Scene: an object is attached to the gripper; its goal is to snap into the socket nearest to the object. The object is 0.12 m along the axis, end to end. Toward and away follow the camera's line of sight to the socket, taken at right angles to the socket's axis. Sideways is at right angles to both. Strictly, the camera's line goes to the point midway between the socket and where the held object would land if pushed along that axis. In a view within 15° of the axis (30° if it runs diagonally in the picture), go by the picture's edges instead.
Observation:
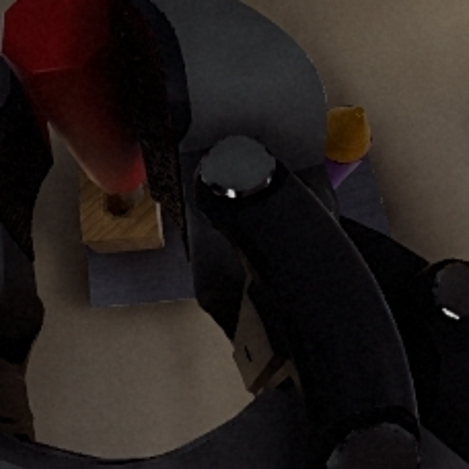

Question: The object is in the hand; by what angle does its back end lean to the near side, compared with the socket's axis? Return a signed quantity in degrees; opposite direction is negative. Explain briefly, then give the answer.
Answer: If it were straight, the object would be seen about 17° from end-on
It's seen about 14° from end-on
Its back end leans 17 - 14 = 3° to the near side, so its bottom points to the far side
Answer: 3
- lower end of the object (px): (132, 193)
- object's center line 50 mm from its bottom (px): (115, 156)
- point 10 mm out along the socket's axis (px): (113, 195)
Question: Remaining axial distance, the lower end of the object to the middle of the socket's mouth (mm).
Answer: Unclear from this far: roughly 0 to 6 mm. A closer look would help.
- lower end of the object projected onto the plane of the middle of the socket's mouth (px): (133, 194)
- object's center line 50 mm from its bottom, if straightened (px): (112, 148)
